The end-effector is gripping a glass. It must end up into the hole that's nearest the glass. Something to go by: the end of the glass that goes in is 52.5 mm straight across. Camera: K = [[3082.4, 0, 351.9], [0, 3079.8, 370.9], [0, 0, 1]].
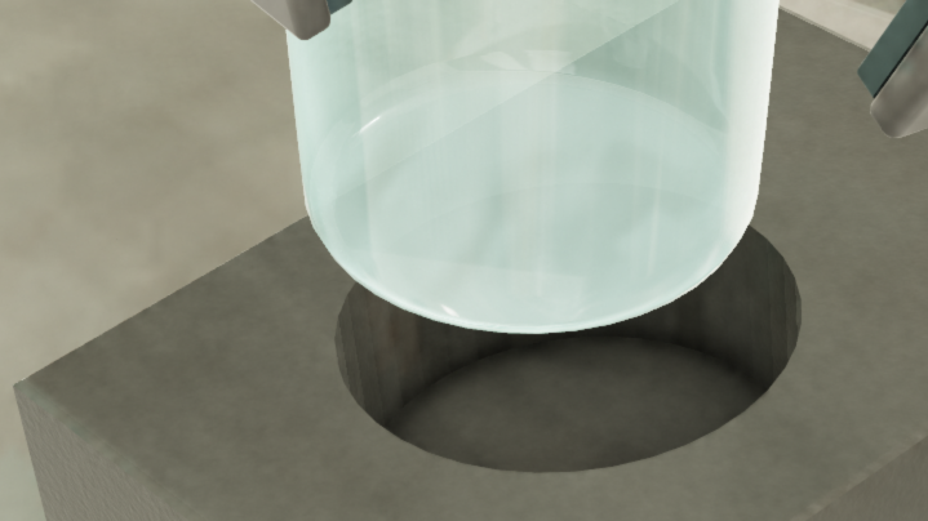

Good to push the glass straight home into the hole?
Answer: No. Swing the glass's tail end 5 degrees left and 2 degrees to the far side, pivoting on its bottom. Move the glass 2.7 mm right and 5.5 mm to the near side. Then guide it straight in.
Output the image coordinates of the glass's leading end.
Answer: (529, 199)
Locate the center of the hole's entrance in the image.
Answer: (566, 319)
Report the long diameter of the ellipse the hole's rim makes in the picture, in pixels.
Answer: 467
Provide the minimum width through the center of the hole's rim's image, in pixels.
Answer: 286
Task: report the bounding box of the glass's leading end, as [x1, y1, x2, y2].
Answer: [310, 72, 750, 340]
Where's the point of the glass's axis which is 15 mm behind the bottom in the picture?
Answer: (529, 90)
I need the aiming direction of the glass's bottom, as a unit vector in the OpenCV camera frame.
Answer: [0.04, 0.76, 0.65]
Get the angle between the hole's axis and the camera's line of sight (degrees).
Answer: 52
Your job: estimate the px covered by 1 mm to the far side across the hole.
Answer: 5.4
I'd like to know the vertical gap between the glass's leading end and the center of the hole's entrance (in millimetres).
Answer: 13.4
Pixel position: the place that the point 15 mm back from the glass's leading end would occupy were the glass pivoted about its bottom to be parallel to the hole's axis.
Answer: (517, 88)
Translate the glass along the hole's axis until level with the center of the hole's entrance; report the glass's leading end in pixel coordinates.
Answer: (540, 292)
